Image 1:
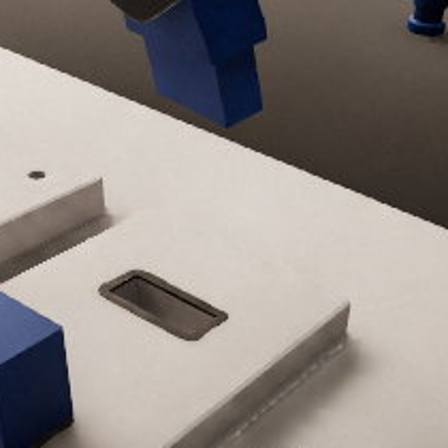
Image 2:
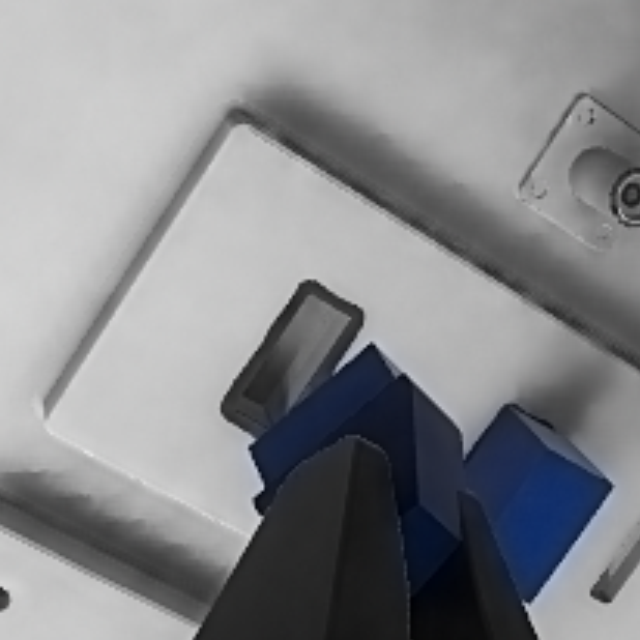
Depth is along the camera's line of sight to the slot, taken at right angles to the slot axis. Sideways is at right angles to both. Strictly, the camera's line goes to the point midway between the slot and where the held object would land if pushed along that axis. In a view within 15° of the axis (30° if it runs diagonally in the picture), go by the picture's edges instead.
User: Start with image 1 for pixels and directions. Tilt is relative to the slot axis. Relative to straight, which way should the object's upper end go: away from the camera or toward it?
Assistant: Its upper end should go away from the camera.
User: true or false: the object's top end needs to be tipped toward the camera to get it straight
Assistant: false
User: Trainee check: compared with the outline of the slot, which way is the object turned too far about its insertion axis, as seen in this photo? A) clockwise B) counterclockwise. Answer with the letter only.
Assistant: A
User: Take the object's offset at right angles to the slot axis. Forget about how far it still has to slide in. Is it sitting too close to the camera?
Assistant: No
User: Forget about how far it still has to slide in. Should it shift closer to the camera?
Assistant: Yes
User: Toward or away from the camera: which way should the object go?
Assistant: Toward the camera
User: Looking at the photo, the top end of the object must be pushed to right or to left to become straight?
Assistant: right
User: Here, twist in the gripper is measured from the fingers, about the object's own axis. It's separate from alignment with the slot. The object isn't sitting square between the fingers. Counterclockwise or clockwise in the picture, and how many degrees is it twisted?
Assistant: Clockwise, 13°
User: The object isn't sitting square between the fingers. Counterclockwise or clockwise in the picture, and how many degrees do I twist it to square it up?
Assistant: Counterclockwise, 13°
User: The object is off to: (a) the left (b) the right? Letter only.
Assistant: b
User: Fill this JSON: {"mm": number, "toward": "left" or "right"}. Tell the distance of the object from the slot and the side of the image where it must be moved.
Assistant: {"mm": 7.4, "toward": "left"}
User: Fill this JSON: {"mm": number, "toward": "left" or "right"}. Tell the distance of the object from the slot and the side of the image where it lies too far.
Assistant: {"mm": 7.4, "toward": "right"}
